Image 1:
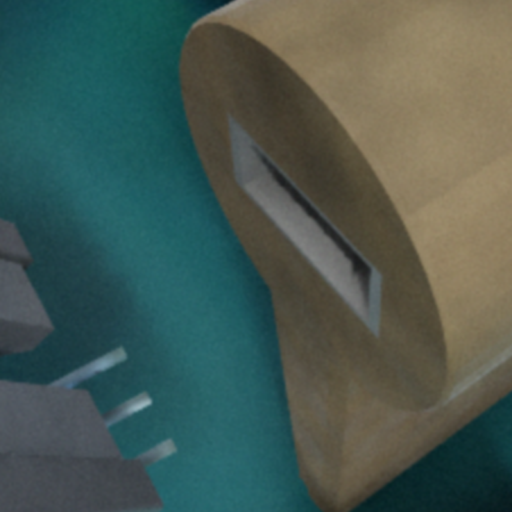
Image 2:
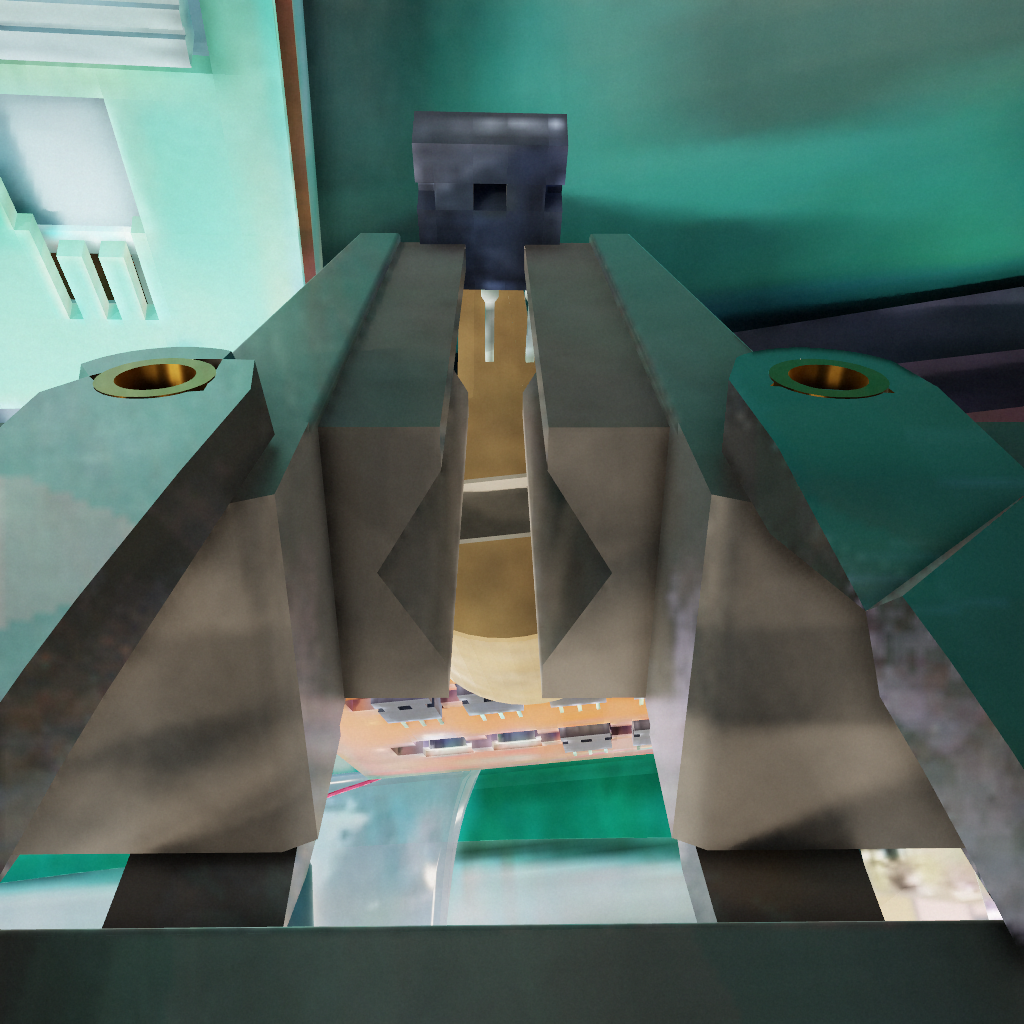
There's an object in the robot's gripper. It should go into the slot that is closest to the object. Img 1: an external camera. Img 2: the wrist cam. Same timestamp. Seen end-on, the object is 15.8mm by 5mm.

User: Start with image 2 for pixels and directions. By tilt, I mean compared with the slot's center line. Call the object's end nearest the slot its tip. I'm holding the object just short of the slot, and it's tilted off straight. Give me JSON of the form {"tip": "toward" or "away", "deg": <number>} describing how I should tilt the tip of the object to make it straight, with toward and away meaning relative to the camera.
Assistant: {"tip": "away", "deg": 3}
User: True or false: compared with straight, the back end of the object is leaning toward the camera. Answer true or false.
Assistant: false
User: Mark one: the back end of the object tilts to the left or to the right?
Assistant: right
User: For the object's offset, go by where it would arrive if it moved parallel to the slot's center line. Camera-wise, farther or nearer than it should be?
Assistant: Farther
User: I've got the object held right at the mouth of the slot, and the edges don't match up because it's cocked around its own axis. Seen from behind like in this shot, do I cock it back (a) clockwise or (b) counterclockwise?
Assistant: b
